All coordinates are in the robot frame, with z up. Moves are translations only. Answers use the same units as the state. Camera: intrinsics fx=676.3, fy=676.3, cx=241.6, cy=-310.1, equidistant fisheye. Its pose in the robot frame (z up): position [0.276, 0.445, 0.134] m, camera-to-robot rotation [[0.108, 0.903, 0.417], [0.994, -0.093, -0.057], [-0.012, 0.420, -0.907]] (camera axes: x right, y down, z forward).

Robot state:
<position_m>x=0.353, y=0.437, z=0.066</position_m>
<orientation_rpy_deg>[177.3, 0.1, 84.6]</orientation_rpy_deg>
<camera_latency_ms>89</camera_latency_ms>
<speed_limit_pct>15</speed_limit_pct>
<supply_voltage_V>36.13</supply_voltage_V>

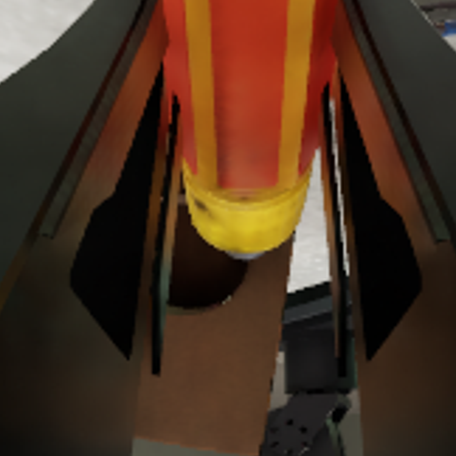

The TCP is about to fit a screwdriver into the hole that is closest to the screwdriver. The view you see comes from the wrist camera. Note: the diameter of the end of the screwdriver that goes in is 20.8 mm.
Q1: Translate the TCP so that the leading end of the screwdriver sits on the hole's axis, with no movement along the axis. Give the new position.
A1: x=0.353, y=0.424, z=0.070
